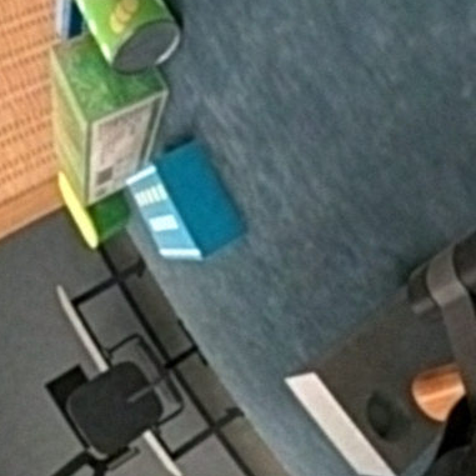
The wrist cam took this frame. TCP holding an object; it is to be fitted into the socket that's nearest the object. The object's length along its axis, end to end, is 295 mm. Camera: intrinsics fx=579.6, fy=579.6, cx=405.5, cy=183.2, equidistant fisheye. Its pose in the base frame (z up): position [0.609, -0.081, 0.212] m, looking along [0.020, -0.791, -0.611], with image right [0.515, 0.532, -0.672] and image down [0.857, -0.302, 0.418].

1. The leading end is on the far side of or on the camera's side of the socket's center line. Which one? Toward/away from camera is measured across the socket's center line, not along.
Far side
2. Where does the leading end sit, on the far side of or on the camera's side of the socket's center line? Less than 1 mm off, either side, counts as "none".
Far side
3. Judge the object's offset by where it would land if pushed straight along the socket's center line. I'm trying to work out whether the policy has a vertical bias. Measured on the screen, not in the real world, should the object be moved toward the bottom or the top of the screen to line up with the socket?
Bottom
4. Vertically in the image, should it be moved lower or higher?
Lower
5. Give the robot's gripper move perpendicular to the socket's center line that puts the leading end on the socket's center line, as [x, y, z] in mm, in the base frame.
[1.2, 0.1, 13.8]
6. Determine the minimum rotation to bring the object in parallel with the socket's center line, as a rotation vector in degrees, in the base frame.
[2, 0, -5]
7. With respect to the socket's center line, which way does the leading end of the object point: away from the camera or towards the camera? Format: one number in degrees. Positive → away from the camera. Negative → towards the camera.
1
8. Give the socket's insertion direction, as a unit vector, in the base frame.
[0.07, -1.00, 0.00]
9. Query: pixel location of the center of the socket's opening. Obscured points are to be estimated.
(388, 415)
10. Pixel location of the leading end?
(431, 396)
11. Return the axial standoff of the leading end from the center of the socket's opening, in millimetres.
30.4 mm
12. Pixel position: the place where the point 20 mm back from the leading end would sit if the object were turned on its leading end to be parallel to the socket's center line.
(453, 394)
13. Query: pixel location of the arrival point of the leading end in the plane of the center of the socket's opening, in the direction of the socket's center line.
(403, 399)
